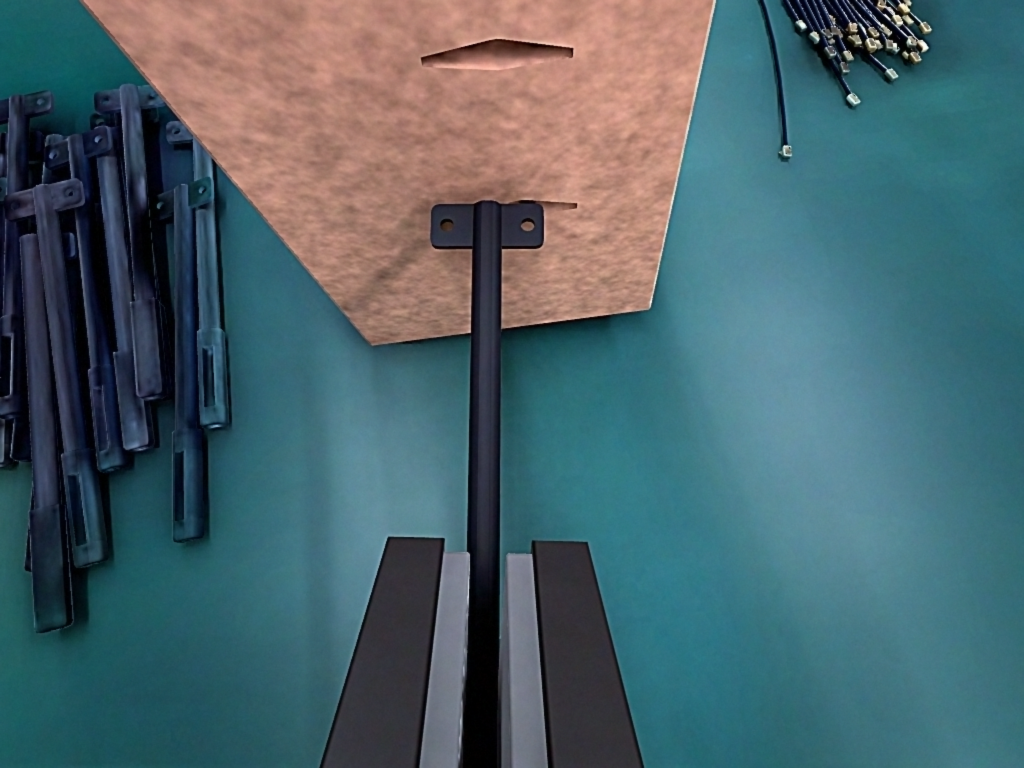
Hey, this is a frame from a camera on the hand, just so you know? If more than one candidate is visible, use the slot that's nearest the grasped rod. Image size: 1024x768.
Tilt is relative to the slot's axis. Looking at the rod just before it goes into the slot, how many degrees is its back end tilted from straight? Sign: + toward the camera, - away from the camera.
-8.7°
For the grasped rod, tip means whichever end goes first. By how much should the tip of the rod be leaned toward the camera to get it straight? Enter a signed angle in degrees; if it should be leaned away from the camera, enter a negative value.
-8.7°
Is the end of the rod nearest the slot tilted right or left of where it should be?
right
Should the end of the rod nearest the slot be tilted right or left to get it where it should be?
left
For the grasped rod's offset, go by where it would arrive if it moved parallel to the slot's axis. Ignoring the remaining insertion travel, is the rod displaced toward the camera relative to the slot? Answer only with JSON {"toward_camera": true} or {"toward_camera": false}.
{"toward_camera": true}
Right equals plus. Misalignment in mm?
-5.8 mm
